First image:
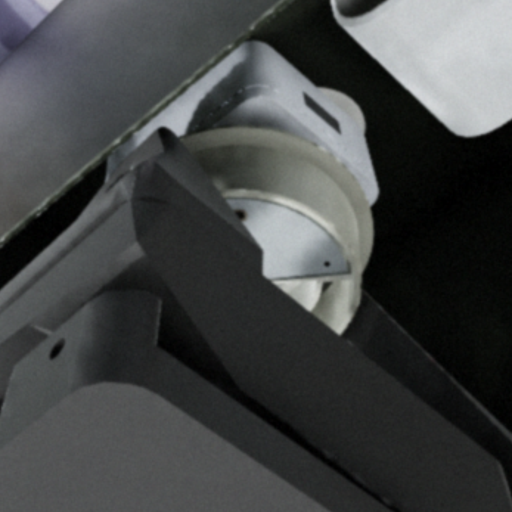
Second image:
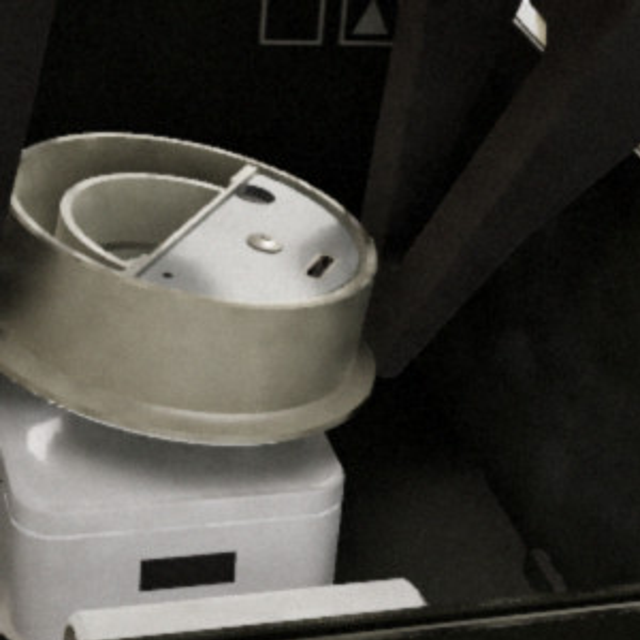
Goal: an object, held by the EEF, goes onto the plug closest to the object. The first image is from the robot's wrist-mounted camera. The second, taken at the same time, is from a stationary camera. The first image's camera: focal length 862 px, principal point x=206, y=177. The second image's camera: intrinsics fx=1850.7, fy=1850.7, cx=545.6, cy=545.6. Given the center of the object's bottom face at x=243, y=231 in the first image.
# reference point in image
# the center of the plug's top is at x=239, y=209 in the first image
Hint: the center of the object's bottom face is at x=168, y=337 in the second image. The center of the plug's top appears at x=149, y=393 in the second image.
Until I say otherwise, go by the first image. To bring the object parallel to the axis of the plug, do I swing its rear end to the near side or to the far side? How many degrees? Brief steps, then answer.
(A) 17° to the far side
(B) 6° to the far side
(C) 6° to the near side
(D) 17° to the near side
Leading end at x=243, y=231
10 mm back along its center line: x=241, y=260
If it were straight, that would be at x=245, y=264
The difference has a component of 3.6 px to the near side
At about 3.19 px/mm, that's 3.6 / 3.19 = 1.1 mm
Its rear end leans asin(1.1 / 10) = 6° that way, so its leading end points to the far side
Answer: B

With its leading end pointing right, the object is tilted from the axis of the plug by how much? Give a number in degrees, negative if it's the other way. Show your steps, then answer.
Leading end at x=243, y=231
10 mm back along its center line: x=241, y=260
If it were straight, that would be at x=245, y=264
The difference has a component of 4.2 px left
At about 4.65 px/mm, that's 4.2 / 4.65 = 0.9 mm
Its rear end leans asin(0.9 / 10) = 5° that way, so its leading end points right
Answer: 5

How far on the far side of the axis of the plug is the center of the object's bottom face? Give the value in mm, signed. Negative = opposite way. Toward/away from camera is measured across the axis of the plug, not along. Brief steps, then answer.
The first image: leading end at x=243, y=231, plug at x=239, y=209
The second image: leading end at x=168, y=337, plug at x=149, y=393
Let g be the gap along the axis, d the offset away from the first image's camera, and s the offset to the right in the first image
s ≈ 0.4 mm
In the first image it looks 4.9 mm out along the axis: 0.69 g + 0.73 d = 4.9
In the second image it looks 2.3 mm across the axis (right is positive): -0.89 d - 0.46 s = 2.3
Solving: g = 10.1 mm, d = -2.8 mm
Answer: -2.8
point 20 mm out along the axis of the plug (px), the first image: x=244, y=272
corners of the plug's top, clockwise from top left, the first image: x=90, y=223, x=260, y=86, x=391, y=195, x=223, y=308
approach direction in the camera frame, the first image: [-0.03, -0.66, 0.75]
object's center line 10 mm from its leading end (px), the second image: x=182, y=273
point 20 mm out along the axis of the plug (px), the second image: x=154, y=266
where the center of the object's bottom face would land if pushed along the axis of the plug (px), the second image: x=166, y=400
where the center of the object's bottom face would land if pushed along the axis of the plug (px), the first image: x=240, y=200
